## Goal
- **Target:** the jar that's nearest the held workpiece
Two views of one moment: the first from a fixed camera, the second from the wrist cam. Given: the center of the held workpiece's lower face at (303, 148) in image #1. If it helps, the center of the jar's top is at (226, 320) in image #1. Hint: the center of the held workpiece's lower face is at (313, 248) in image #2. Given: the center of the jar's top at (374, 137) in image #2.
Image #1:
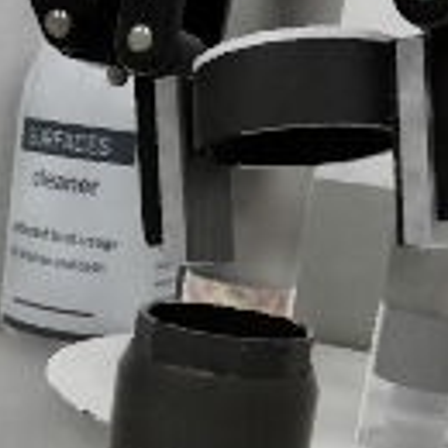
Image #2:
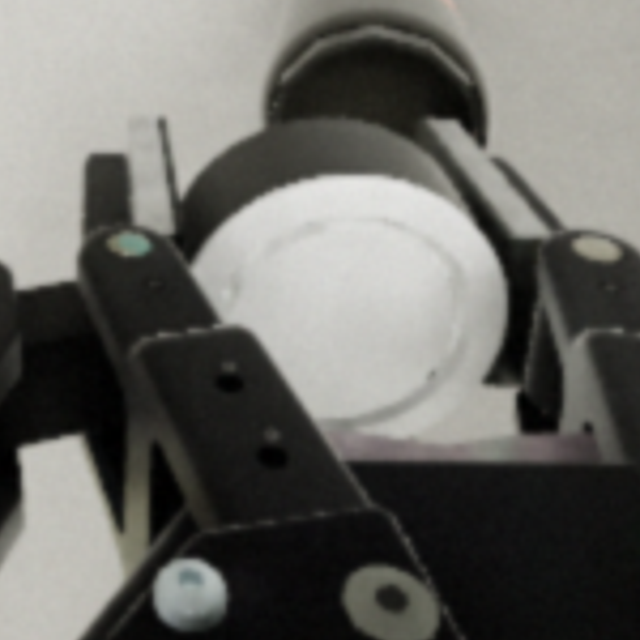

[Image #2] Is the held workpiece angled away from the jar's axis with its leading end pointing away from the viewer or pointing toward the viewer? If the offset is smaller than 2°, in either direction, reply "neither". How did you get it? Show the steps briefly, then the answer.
Leading end at (313, 248)
10 mm back along its center line: (330, 293)
If it were straight, that would be at (311, 282)
The difference has a component of 10.6 px away from the viewer
At about 7.04 px/mm, that's 10.6 / 7.04 = 1.5 mm
Its tail end leans asin(1.5 / 10) = 9° that way, so its leading end points toward the viewer
So: toward
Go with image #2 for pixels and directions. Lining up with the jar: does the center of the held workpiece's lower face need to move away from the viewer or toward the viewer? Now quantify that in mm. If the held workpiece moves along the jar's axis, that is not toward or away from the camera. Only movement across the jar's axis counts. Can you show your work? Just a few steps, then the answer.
Image #2: leading end at (313, 248), jar at (374, 137)
Image #1: leading end at (303, 148), jar at (226, 320)
Let g be the gap along the axis, d the offset away from image #2's camera, and s the offset to the right in image #2
s ≈ -8.9 mm
In image #2 it looks 15.2 mm out along the axis: 0.33 g + 0.94 d + 0.07 s = 15.2
In image #1 it looks 34.7 mm out along the axis: 0.98 g + 0.17 d + 0.05 s = 34.7
Solving: g = 35.1 mm, d = 4.5 mm
So: 4.5 mm toward
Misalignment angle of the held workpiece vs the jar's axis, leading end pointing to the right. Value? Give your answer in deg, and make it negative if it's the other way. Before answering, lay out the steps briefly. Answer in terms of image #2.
Leading end at (313, 248)
10 mm back along its center line: (330, 293)
If it were straight, that would be at (311, 282)
The difference has a component of 18.9 px to the right
At about 7.87 px/mm, that's 18.9 / 7.87 = 2.4 mm
Its tail end leans asin(2.4 / 10) = 14° that way, so its leading end points to the left
So: -14
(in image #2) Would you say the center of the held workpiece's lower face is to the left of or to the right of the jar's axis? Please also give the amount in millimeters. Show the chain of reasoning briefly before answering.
Leading end at (313, 248), jar at (374, 137)
Gap along the axis ≈ 35.0 mm
Pushed straight on, it lands at (320, 159)
Its miss has a component of 53.8 px to the left
Scale that way ≈ 6.03 px/mm
Offset = 53.8 / 6.03 = 8.9 mm
So: 8.9 mm left
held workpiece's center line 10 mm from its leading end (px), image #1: (301, 95)
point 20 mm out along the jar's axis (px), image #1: (240, 219)
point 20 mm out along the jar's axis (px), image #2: (377, 181)
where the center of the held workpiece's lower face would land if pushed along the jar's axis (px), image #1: (275, 325)
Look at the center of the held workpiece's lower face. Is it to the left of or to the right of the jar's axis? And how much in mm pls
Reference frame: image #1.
9.8 mm right
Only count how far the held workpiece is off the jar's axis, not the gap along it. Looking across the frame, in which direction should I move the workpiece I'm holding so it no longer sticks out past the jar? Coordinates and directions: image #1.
To the left.
